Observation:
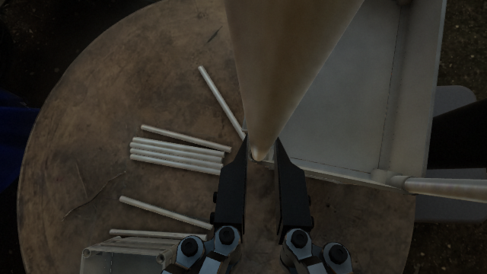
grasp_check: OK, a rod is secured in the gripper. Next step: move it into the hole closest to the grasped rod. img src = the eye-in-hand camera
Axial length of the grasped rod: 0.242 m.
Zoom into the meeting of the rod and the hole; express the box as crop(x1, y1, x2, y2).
crop(210, 110, 310, 210)
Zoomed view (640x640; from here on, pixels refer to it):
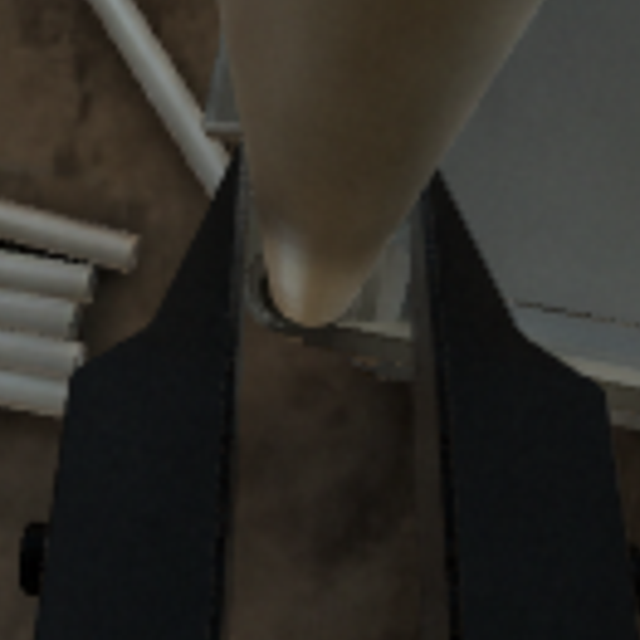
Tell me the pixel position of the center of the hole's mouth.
(294, 280)
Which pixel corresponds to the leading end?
(313, 282)
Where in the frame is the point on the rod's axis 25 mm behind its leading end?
(315, 269)
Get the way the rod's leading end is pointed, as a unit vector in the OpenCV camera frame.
[0.05, 0.14, 0.99]
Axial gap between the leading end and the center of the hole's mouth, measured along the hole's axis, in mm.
Can't tell exactly when looking along the axis: probably 0 to 21 mm. A look from the side would settle it.
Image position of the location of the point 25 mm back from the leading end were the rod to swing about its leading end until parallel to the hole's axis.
(298, 268)
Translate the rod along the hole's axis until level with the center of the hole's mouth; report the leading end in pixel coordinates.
(314, 283)
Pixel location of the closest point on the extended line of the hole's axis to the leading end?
(293, 279)
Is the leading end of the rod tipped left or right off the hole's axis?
Left
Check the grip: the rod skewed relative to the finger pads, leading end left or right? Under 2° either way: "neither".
neither
